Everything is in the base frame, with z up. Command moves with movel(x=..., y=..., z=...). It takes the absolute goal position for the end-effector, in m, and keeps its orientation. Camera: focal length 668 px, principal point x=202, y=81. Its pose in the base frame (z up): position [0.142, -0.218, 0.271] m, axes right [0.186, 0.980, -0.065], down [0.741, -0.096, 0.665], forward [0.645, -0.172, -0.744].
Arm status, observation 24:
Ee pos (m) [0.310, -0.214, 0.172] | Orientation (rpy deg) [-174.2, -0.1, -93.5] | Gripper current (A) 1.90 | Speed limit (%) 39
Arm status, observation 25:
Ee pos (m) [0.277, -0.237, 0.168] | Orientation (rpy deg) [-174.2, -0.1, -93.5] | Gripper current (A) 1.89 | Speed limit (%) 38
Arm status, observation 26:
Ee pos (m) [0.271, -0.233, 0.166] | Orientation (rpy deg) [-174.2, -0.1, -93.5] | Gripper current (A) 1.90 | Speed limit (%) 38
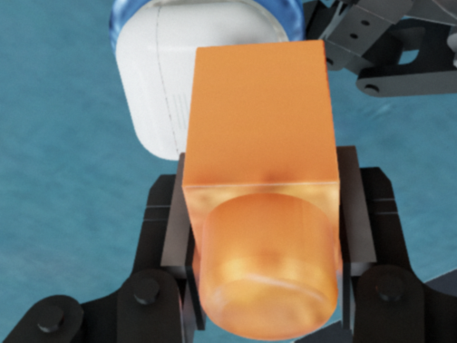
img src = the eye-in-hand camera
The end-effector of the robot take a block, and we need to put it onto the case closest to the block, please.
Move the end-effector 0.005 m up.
movel(x=0.271, y=-0.233, z=0.171)
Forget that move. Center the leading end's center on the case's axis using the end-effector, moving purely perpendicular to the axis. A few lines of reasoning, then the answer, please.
Now at [0.271, -0.233, 0.166]
Move by [0.002, -0.019, 0.000]
x: 0.271 + 0.002 = 0.273
y: -0.233 - 0.019 = -0.252
z: 0.166 + 0.000 = 0.166
So: movel(x=0.273, y=-0.252, z=0.166)
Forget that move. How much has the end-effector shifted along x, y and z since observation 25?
[-0.006, 0.004, -0.002]
